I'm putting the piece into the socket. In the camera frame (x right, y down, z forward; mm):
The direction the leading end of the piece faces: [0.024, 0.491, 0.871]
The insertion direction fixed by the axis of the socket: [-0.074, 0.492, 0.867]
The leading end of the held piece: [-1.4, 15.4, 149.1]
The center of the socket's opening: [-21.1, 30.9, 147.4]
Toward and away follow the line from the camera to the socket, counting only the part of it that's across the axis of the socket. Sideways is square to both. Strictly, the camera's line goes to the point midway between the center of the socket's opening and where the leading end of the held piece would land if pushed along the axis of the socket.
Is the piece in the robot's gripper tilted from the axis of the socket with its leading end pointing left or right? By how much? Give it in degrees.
right, 6 degrees

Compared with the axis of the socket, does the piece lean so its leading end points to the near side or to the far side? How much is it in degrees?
0 degrees

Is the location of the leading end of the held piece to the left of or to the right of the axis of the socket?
right

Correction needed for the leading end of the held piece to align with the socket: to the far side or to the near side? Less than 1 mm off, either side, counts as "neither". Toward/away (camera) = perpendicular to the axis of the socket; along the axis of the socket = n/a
near side
